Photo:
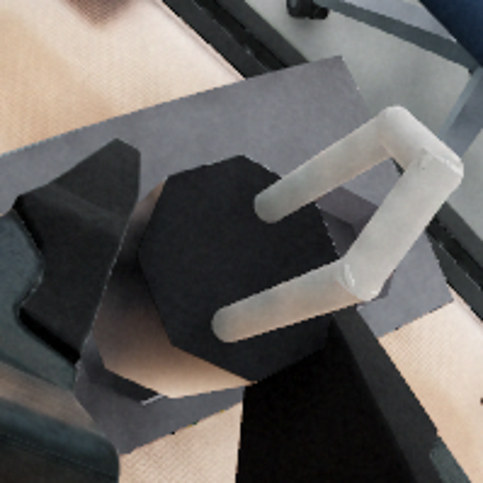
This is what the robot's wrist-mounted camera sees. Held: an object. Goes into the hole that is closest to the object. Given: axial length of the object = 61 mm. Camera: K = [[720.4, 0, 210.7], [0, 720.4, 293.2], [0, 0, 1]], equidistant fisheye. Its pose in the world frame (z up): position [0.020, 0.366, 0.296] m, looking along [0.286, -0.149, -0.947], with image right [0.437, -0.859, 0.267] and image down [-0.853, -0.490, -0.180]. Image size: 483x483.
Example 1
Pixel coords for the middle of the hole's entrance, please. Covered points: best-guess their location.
[142, 329]
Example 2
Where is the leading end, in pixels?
[168, 304]
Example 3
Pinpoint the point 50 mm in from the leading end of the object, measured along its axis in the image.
[372, 202]
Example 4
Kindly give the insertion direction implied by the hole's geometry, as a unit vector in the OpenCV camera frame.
[-0.27, 0.18, 0.95]
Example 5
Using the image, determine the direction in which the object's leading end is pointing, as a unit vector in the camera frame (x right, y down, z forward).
[-0.42, 0.20, 0.89]
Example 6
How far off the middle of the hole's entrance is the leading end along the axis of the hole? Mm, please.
Unclear when looking along the axis: about 22 to 37 mm. A look from the side would help.
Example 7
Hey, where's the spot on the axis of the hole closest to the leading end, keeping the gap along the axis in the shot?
[181, 300]
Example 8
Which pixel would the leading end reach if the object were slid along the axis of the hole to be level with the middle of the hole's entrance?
[132, 332]
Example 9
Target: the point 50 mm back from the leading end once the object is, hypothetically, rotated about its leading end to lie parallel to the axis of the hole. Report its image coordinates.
[293, 205]
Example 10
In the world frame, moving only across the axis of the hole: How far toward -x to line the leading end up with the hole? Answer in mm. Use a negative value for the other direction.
-1.5
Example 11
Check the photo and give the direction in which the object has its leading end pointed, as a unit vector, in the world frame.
[-0.10, 0.13, -0.99]
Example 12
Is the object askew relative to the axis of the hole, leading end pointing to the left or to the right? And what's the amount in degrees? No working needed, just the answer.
Left, 9 deg
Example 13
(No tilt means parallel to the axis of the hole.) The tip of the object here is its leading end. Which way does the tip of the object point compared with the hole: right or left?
Left
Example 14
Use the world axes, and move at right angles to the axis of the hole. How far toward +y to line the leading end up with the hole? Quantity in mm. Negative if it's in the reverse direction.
-1.4
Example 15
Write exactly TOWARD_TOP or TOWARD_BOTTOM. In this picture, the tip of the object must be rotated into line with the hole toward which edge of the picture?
TOWARD_TOP
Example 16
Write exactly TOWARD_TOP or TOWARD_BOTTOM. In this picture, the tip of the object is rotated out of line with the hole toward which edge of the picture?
TOWARD_BOTTOM
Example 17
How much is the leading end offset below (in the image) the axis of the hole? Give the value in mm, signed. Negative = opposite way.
0.7
